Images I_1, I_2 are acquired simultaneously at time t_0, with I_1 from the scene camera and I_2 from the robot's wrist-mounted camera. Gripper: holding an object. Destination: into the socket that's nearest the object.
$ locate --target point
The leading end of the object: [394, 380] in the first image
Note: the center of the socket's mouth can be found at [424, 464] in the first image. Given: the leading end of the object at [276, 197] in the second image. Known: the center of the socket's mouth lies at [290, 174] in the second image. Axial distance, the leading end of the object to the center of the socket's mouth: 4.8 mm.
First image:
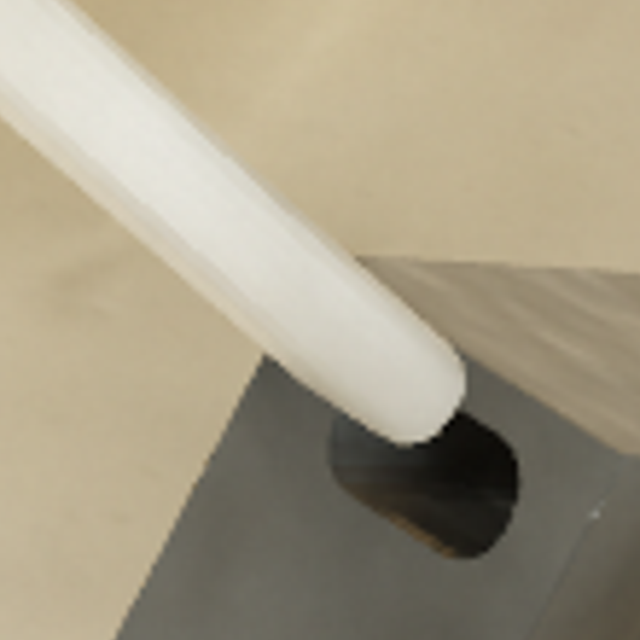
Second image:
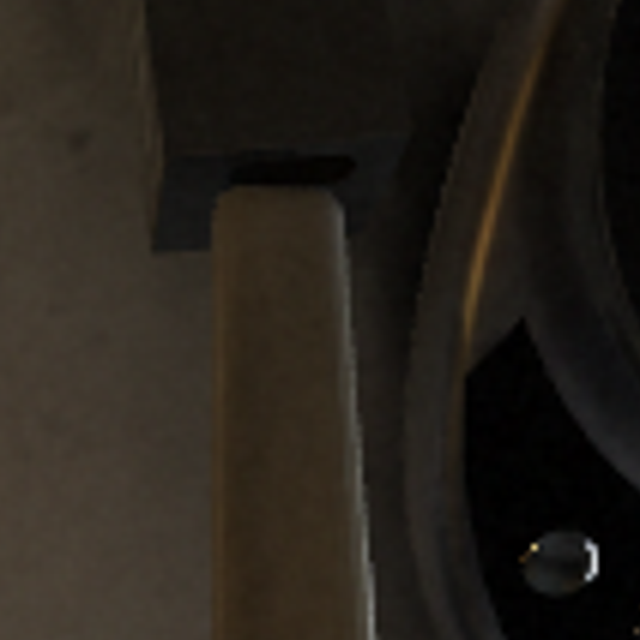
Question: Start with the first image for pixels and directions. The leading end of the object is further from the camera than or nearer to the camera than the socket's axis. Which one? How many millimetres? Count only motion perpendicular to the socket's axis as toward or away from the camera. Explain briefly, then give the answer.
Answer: The first image: leading end at [394, 380], socket at [424, 464]
The second image: leading end at [276, 197], socket at [290, 174]
Let g be the gap along the axis, d the offset away from the first image's camera, and s the offset downward in the first image
s ≈ -6.1 mm
In the first image it looks 2.3 mm out along the axis: 0.44 g + 0.9 d + 0.01 s = 2.3
In the second image it looks 2.4 mm out along the axis: 0.93 g + 0.1 d + 0.35 s = 2.4
Solving: g = 4.8 mm, d = 0.3 mm
Answer: Further, 0.3 mm
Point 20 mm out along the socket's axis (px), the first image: [302, 461]
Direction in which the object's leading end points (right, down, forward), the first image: [0.40, 0.34, 0.85]
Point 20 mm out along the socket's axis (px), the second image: [320, 327]
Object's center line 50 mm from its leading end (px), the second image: [292, 591]
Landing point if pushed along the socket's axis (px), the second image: [270, 160]
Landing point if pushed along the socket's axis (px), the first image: [423, 381]
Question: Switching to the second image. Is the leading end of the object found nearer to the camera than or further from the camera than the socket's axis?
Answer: Nearer
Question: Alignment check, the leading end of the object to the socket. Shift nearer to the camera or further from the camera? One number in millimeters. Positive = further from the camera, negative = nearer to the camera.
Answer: 5.8
